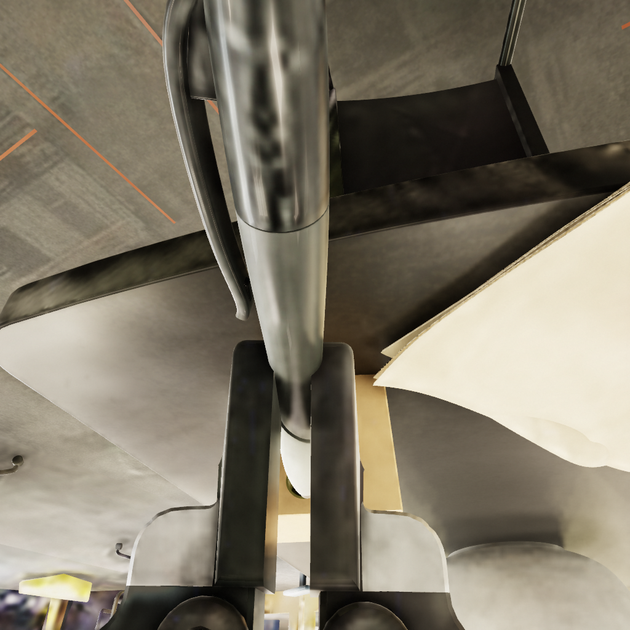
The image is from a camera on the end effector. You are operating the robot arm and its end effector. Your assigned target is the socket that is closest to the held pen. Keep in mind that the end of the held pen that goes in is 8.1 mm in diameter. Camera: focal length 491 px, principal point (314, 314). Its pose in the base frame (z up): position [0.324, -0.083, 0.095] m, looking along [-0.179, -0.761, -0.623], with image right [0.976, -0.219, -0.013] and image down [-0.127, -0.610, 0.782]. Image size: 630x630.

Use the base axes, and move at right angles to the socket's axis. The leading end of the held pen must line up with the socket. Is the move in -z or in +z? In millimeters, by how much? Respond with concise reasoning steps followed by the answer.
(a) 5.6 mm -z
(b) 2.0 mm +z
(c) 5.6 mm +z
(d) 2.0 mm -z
Move right ≈ -0.5 mm, along [0.97, -0.20, -0.12]
Move away from the camera ≈ 5.7 mm, along [-0.11, 0.02, -0.99]
z: -0.5 × -0.12 + 5.7 × -0.99 = -5.6 mm
Answer: a

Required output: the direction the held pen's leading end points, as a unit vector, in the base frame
[-0.21, -0.98, -0.06]

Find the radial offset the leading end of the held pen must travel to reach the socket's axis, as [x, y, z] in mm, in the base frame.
[-1.2, 0.2, -5.6]

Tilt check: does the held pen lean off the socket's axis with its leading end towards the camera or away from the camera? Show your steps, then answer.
Leading end at (307, 491)
50 mm back along its center line: (301, 425)
If it were straight, that would be at (300, 413)
The difference has a component of 11.9 px towards the camera
At about 4.23 px/mm, that's 11.9 / 4.23 = 2.8 mm
Its rear end leans asin(2.8 / 50) = 3° that way, so its leading end points away from the camera
Answer: Away

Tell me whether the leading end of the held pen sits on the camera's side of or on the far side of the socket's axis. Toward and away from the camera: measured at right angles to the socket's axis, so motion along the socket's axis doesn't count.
Camera's side

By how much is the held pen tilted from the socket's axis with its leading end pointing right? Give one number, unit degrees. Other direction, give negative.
0

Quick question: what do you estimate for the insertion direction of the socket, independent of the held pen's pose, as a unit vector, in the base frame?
[-0.20, -0.98, 0.00]
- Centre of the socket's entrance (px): (304, 480)
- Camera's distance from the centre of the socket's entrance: 16.3 cm
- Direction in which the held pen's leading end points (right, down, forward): [0.01, 0.58, 0.82]

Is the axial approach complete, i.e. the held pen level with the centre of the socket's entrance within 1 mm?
No
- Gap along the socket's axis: 5.9 mm
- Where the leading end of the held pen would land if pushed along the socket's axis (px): (307, 498)
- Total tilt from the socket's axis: 3 deg
